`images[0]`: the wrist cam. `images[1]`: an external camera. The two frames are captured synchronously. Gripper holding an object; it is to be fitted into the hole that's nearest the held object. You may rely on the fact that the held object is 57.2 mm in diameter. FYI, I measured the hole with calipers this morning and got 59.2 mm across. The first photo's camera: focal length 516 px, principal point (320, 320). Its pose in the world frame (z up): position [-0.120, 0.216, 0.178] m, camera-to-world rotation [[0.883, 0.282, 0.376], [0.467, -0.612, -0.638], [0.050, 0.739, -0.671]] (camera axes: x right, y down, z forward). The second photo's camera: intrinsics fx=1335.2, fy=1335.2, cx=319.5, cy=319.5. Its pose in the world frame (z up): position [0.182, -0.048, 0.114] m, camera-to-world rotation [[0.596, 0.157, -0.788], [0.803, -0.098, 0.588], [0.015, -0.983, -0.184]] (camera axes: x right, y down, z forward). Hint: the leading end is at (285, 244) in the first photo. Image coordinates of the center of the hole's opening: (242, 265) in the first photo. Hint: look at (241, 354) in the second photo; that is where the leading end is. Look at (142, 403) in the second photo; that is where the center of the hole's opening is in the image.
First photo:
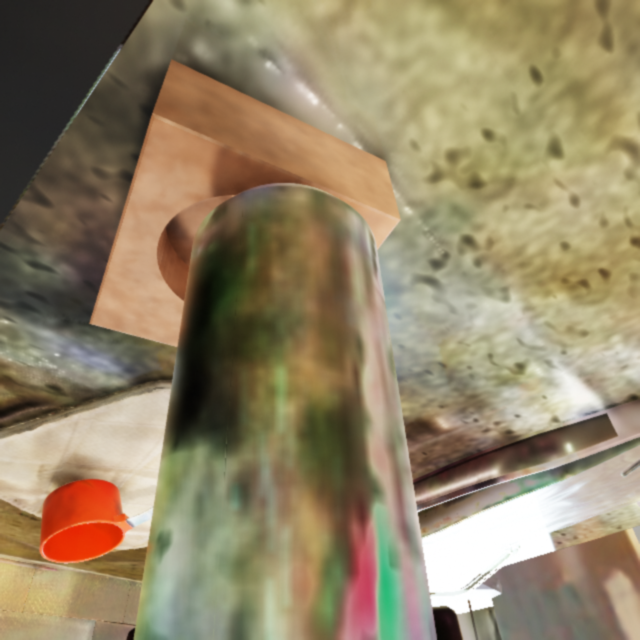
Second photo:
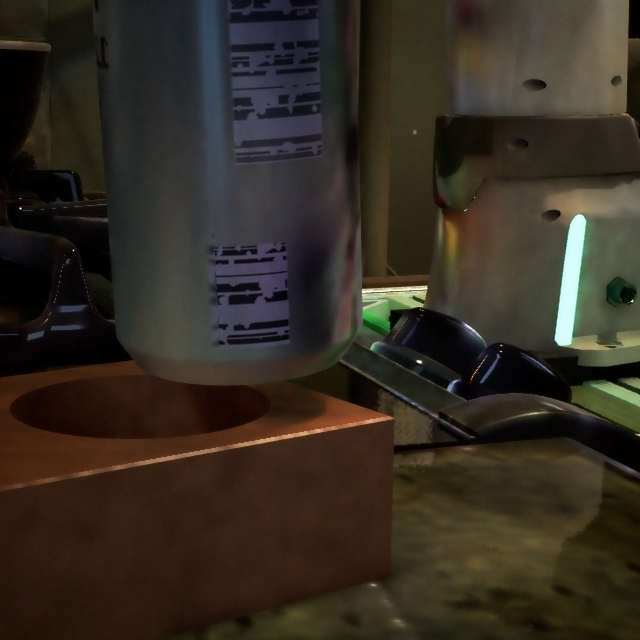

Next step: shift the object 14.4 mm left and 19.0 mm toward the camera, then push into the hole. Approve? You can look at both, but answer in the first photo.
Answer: Not yet. That move goes the wrong way. Swing the object's rear end 5° toward the camera, pivoting on its leading end. Move the object 14.4 mm left and 19.0 mm away from the camera. Then slide it straight in.

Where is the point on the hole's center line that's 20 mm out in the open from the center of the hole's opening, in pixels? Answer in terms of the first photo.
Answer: (239, 305)

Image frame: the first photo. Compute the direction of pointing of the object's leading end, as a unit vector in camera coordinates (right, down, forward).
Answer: [-0.04, -0.80, 0.60]

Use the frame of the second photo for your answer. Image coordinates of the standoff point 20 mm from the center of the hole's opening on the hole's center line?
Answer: (141, 318)

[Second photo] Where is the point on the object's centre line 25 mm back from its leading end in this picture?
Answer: (236, 249)

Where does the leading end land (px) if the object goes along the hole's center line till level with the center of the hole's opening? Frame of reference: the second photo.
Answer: (241, 396)

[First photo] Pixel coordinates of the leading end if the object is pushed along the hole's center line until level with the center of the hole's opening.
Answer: (285, 224)

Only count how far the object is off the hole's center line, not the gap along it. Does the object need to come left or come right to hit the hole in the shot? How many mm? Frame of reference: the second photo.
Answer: Left, 22.9 mm
